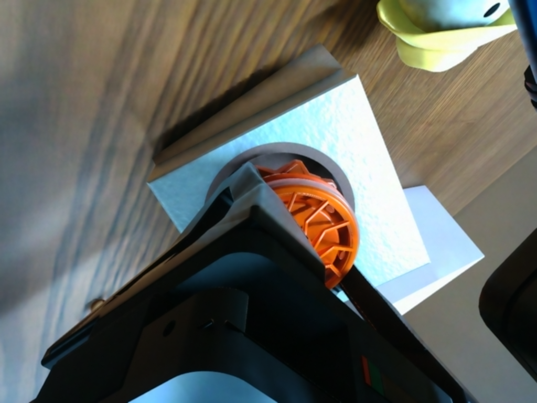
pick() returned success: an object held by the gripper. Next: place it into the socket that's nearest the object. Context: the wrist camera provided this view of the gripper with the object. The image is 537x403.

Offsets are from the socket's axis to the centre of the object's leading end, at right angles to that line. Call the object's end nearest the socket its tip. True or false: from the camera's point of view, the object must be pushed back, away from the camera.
True
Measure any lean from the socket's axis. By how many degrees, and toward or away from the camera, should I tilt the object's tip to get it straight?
4 degrees, away from the camera.
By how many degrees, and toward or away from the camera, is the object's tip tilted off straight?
4 degrees, toward the camera.
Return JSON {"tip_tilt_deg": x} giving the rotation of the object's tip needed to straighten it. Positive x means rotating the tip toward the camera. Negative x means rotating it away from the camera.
{"tip_tilt_deg": -4}
